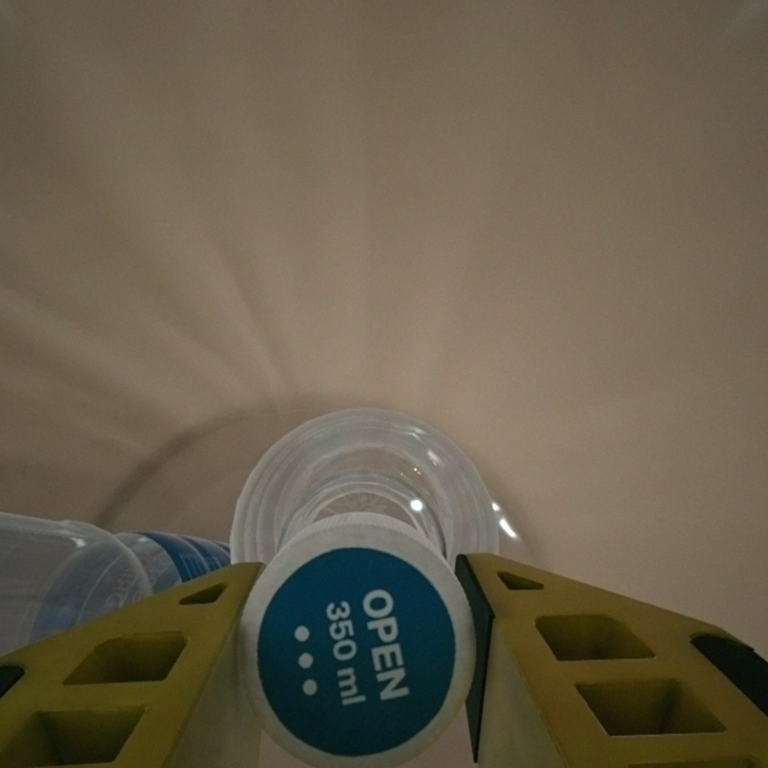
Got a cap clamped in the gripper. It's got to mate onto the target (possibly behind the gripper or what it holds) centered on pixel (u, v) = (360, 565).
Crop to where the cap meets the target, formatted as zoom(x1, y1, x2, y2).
zoom(120, 338, 550, 768)
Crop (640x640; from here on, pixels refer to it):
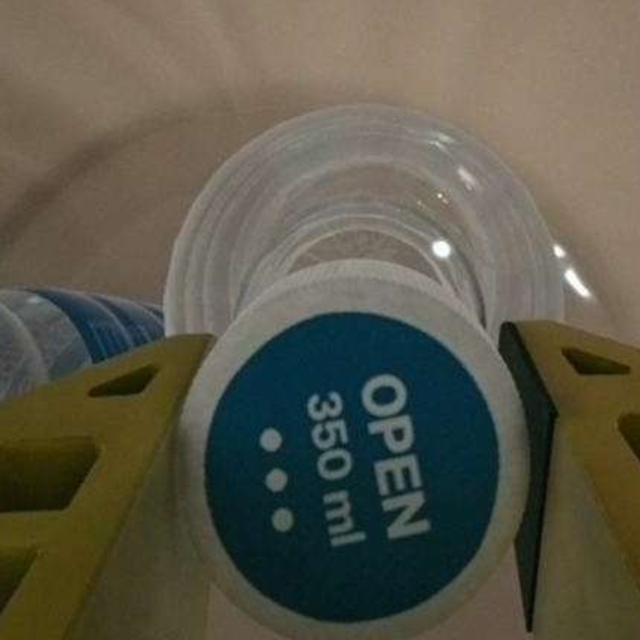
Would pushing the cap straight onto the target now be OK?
No. Tilt the cap's back end 3° up in the image, pivoting on its leading end. Shift the cap 7.0 mm up in the image. Then guide it straight on.
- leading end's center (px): (355,415)
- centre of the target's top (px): (357,337)
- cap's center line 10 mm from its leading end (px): (354,446)
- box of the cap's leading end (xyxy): [202, 259, 508, 578]
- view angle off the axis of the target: 7°
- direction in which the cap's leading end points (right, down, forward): [-0.03, 0.13, 0.99]
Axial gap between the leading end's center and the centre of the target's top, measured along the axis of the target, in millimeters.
Unclear from nearly end-on: probably 1 to 12 mm. A side view would help.
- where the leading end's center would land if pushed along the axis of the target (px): (356,409)
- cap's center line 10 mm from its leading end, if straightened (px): (352,439)
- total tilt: 3°
